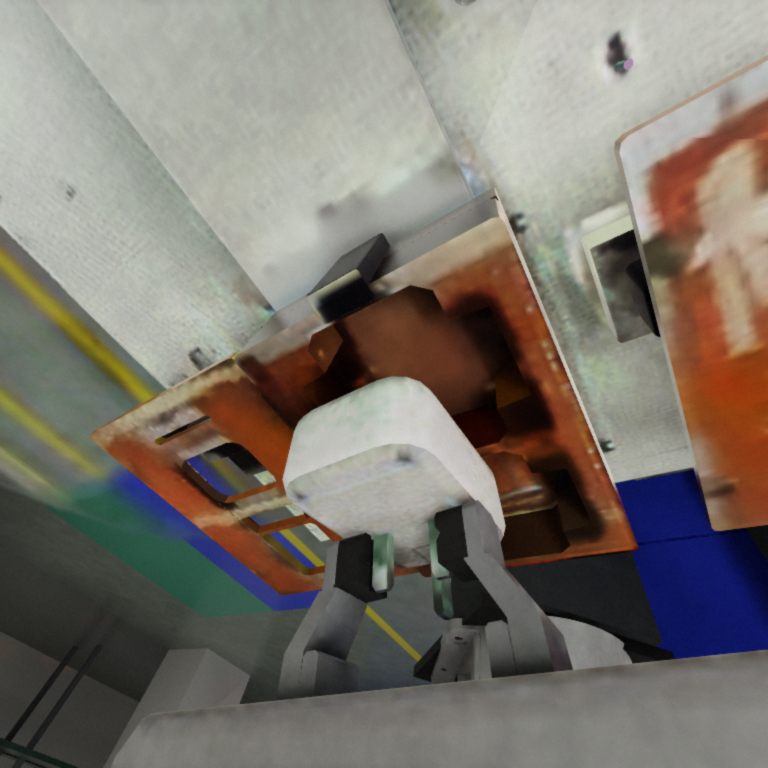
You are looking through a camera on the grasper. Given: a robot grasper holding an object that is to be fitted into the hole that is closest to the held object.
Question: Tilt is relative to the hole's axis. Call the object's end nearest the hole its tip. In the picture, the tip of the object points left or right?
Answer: left

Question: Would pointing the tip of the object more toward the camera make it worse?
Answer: Yes

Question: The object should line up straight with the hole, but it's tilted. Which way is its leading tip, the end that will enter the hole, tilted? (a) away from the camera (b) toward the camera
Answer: b

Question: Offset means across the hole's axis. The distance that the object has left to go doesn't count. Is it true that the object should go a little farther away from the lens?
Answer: No
